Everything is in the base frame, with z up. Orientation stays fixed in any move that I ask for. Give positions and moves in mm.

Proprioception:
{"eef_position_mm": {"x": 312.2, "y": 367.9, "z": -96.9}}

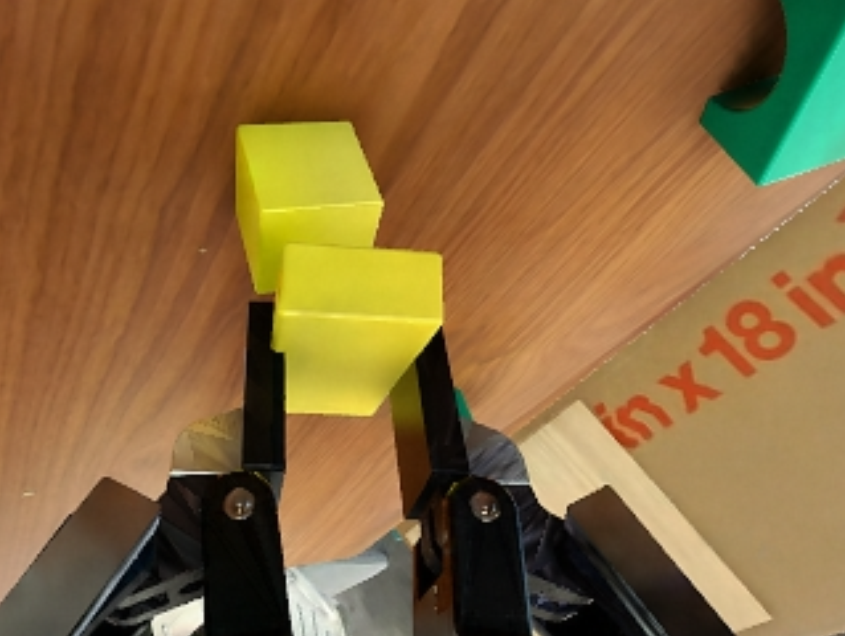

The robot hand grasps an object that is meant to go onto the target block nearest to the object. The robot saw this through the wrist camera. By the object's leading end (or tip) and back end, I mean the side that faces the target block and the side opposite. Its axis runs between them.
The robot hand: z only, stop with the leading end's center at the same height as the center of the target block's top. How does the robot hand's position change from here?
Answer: {"x": 0.0, "y": 0.0, "z": -17.9}
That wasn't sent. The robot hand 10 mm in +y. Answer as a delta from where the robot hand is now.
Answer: {"x": 0.0, "y": 10.0, "z": 0.0}
